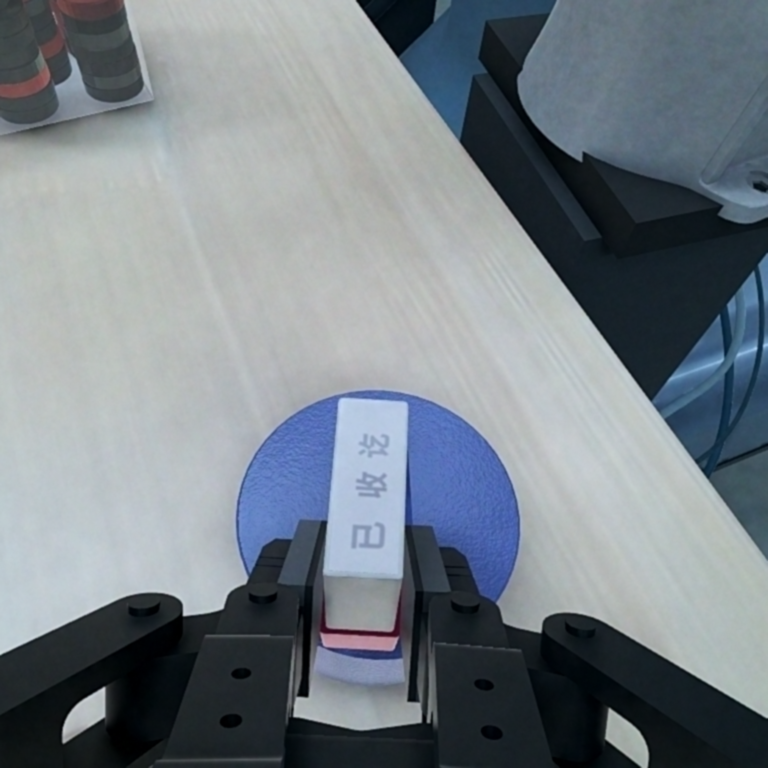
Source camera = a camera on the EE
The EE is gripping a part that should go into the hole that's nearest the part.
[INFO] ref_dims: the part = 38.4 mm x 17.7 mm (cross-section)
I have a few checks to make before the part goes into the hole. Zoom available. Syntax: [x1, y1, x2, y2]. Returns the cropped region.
[200, 308, 660, 768]
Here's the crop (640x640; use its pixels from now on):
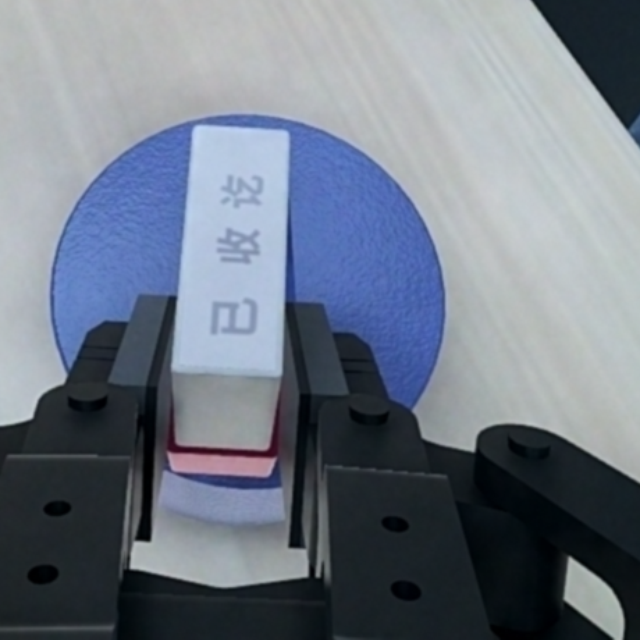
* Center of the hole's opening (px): (250, 279)
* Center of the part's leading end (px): (227, 365)
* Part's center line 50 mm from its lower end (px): (232, 280)
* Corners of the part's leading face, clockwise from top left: (188, 264), (278, 269), (270, 477), (170, 471)
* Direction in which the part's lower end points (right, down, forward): [-0.04, 0.48, 0.87]
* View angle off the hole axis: 23°
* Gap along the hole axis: 10 mm
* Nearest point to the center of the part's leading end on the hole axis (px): (254, 258)
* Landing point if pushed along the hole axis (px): (224, 382)
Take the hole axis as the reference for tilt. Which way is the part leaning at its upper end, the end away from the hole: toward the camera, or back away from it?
Toward the camera
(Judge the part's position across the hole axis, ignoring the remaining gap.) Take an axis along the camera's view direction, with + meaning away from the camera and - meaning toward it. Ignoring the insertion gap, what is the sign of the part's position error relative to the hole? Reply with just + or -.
-
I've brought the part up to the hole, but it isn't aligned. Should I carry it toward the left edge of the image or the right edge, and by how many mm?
The right edge, 2 mm
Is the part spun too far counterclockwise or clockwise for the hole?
Clockwise
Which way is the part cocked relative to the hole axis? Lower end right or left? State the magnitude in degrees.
Right, 1°
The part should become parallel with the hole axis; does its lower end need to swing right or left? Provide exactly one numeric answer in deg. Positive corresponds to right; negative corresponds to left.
-1
